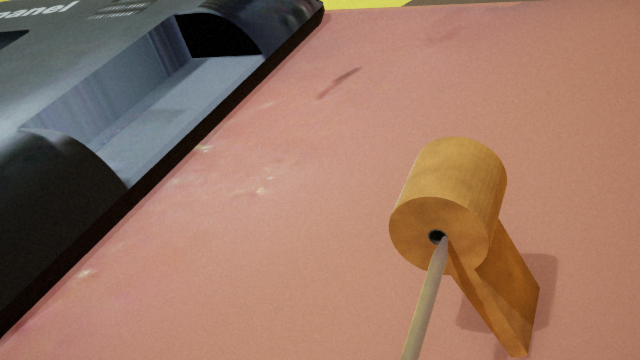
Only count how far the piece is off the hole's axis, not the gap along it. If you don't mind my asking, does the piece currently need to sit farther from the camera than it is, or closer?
farther
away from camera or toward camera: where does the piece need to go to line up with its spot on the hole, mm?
away from camera, 0.9 mm
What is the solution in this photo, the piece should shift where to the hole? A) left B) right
A
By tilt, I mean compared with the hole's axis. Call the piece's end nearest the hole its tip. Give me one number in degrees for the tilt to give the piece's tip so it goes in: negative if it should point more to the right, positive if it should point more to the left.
-2°
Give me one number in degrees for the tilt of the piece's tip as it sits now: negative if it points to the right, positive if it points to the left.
+2°
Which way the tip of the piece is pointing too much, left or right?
It points too much to the left.
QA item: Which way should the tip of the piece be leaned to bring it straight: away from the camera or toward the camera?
The tip should be leaned 3° away from the camera.
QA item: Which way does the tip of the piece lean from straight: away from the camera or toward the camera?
The tip leans 3° toward the camera.
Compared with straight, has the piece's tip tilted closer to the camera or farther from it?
Closer to the camera.
